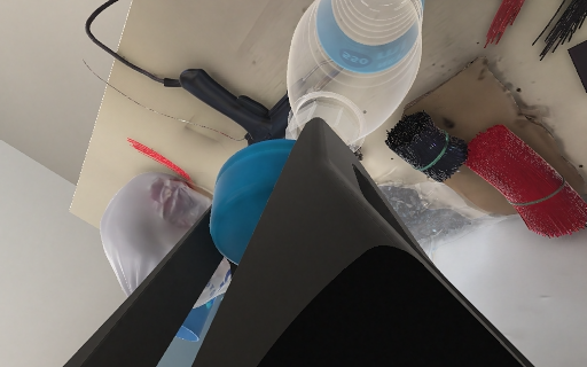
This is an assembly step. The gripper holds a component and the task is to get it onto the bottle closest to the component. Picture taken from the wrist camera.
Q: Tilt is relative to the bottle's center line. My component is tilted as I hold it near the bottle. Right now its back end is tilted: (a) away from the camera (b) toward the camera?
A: b
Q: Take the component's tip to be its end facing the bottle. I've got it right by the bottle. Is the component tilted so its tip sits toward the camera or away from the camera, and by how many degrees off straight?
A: Tip away from the camera, 10°
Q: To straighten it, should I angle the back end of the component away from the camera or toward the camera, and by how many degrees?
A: Away from the camera, 10 degrees
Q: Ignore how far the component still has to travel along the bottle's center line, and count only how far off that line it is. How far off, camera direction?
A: 17 mm too close to the camera.
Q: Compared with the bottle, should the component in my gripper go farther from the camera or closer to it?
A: It should go farther from the camera.
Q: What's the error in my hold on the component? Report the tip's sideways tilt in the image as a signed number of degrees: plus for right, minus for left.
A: -19°
